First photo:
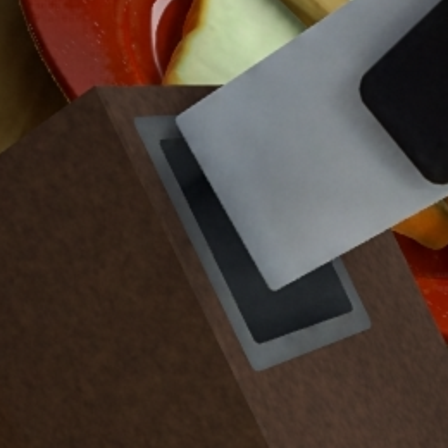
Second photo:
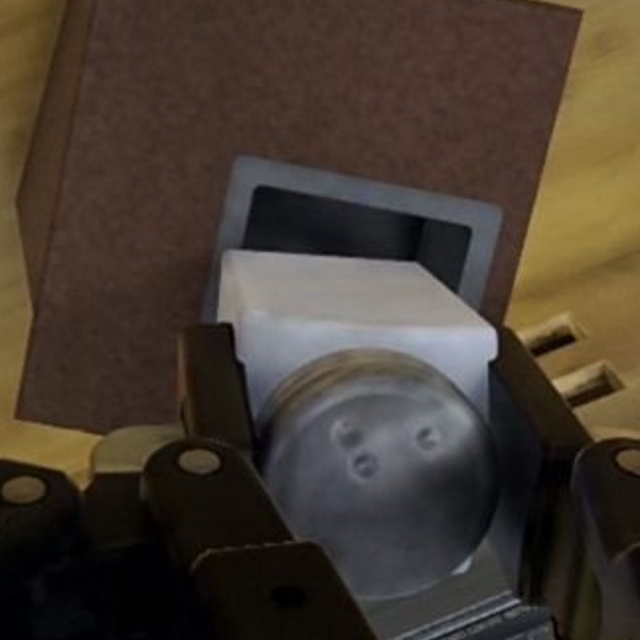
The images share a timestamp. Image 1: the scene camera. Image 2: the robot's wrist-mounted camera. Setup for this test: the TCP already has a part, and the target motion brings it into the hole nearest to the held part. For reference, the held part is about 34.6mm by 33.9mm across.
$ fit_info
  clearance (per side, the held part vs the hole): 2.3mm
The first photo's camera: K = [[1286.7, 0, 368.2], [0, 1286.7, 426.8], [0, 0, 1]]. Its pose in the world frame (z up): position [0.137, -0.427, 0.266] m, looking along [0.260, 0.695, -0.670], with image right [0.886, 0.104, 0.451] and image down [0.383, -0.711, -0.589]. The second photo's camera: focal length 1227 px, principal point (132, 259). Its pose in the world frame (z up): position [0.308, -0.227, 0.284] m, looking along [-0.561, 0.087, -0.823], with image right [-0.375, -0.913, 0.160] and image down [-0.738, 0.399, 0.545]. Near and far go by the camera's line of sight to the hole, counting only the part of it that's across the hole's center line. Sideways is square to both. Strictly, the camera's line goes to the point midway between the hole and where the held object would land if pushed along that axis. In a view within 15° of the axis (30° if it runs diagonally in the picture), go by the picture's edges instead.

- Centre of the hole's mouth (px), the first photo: (263, 231)
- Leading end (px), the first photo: (263, 189)
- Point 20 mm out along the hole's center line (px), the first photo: (347, 181)
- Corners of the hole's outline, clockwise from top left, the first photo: (157, 139), (268, 131), (354, 310), (256, 345)
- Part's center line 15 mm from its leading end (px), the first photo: (325, 151)
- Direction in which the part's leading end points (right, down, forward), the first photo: [-0.79, 0.37, 0.48]
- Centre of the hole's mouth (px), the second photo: (339, 314)
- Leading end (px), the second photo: (312, 352)
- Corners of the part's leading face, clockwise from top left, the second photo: (222, 248), (420, 261), (399, 454), (207, 440)
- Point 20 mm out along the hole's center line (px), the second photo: (358, 341)
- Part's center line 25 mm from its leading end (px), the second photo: (331, 392)
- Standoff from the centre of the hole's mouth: 2.0 mm
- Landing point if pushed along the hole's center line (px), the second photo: (311, 349)
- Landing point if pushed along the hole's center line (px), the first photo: (255, 194)
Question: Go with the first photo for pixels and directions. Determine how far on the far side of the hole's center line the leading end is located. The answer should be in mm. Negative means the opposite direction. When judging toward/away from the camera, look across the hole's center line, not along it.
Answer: 4.7
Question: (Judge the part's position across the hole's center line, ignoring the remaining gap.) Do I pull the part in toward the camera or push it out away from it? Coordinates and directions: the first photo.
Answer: Pull it in toward the camera, 4.7 mm.
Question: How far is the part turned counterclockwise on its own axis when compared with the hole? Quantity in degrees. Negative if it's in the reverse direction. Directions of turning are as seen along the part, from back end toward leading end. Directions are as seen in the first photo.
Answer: 7.3
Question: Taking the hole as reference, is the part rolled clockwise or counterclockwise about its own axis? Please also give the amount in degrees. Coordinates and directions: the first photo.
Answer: 7.3° counterclockwise
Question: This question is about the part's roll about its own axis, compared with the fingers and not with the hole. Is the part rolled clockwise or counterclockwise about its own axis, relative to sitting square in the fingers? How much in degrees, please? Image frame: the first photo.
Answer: 2.4° clockwise
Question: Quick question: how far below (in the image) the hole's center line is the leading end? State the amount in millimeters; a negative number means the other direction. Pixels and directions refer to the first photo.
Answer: -6.5
